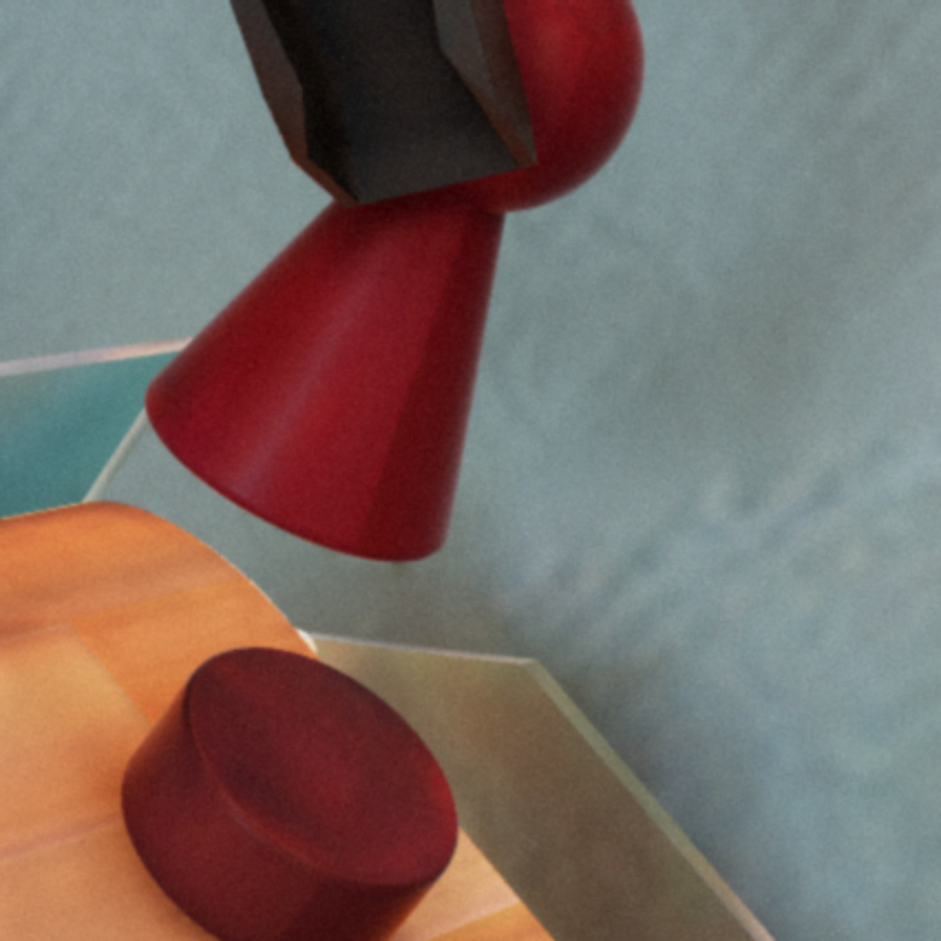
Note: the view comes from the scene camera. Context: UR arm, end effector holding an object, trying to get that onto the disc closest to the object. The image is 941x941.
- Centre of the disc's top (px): (326, 763)
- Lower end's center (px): (293, 472)
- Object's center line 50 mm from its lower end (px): (486, 101)
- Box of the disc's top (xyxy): [187, 642, 461, 888]
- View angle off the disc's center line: 55°
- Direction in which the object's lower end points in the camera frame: [-0.48, 0.81, 0.35]
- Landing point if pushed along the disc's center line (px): (149, 666)
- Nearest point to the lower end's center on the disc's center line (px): (476, 577)

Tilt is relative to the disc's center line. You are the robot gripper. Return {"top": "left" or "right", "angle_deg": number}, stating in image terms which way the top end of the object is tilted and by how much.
{"top": "left", "angle_deg": 9}

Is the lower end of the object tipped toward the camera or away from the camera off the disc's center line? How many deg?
Toward, 10°

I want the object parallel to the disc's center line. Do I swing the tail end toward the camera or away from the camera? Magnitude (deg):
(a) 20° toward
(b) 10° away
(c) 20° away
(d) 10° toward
d

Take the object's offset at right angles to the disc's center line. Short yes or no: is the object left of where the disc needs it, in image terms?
Yes

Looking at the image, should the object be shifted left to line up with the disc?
No
